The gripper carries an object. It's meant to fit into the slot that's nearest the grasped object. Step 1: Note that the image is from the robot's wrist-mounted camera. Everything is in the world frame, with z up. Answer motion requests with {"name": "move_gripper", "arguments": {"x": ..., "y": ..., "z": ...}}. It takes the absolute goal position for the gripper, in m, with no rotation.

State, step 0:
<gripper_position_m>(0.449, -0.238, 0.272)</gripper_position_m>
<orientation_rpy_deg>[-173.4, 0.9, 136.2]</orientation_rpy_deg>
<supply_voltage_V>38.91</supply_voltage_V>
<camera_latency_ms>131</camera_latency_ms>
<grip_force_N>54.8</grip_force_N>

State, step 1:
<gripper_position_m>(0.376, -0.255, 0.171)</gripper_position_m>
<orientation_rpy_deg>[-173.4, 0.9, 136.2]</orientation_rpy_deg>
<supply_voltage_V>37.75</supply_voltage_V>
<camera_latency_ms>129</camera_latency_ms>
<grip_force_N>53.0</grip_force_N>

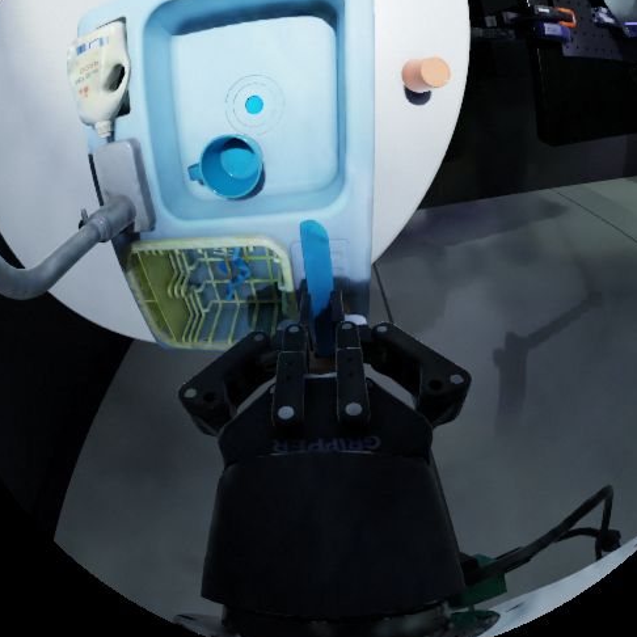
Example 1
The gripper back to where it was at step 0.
{"name": "move_gripper", "arguments": {"x": 0.449, "y": -0.238, "z": 0.272}}
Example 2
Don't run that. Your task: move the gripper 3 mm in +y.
{"name": "move_gripper", "arguments": {"x": 0.376, "y": -0.252, "z": 0.171}}
